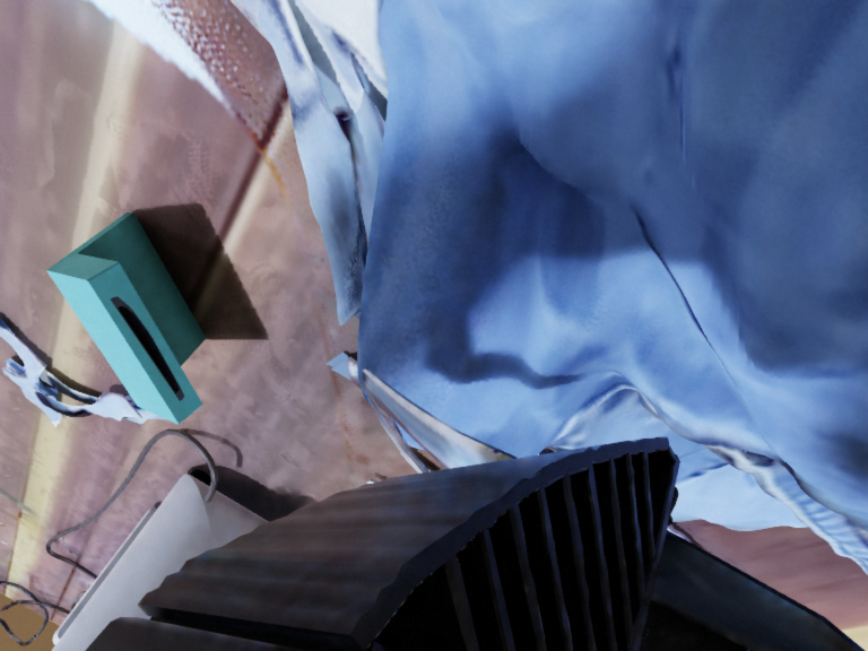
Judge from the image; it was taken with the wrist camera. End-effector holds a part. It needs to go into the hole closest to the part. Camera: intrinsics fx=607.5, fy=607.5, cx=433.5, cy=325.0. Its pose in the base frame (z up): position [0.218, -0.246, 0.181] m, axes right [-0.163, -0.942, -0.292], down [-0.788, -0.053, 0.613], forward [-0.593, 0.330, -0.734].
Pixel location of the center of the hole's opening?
(152, 349)
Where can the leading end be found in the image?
(388, 431)
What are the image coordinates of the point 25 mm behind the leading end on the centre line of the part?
(424, 450)
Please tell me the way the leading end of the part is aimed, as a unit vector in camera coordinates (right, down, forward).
[-0.41, -0.02, 0.91]
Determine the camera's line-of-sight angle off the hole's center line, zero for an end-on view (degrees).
31
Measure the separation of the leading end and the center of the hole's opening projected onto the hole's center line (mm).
114.5
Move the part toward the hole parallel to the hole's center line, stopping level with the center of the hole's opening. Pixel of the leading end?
(162, 353)
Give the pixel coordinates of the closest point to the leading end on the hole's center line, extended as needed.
(379, 427)
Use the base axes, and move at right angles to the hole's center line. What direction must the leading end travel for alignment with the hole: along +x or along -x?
+x
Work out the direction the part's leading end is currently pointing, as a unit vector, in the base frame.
[-0.45, 0.69, -0.56]
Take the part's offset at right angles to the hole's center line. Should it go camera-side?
Yes.
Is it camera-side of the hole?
No.
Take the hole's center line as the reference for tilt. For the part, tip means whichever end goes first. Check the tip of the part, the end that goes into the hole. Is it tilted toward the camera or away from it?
Away from it
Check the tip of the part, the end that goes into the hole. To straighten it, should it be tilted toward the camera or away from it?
Toward the camera
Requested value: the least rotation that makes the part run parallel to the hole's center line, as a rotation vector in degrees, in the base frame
[21, -5, -23]
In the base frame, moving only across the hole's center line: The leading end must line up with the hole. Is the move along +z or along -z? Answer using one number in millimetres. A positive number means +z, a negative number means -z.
+2.1
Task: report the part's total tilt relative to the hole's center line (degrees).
31
